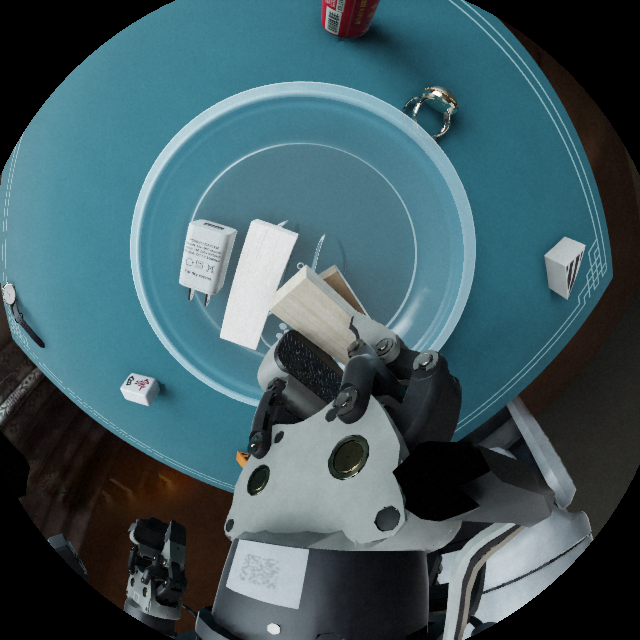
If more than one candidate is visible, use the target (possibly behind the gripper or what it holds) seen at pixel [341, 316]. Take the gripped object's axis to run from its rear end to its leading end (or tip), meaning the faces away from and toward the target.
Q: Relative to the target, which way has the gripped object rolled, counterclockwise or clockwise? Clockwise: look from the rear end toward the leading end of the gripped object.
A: Counterclockwise
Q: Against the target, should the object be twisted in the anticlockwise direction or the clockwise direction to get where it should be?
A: clockwise
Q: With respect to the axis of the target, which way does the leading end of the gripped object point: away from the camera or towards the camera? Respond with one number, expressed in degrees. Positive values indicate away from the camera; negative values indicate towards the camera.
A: -8.5
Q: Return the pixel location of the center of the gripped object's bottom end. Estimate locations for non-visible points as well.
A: (338, 323)
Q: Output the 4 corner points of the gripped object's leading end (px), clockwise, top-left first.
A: (271, 296), (306, 264), (392, 345), (361, 365)
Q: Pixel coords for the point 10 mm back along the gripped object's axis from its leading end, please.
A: (340, 333)
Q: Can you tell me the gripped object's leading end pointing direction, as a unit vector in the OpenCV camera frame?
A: [-0.04, -0.62, 0.78]
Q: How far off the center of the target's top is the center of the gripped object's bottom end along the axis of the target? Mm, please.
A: 8 mm
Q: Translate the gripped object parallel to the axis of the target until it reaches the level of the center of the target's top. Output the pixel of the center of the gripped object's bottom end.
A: (337, 317)
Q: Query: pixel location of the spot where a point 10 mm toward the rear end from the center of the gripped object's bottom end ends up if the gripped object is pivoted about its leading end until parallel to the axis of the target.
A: (340, 331)
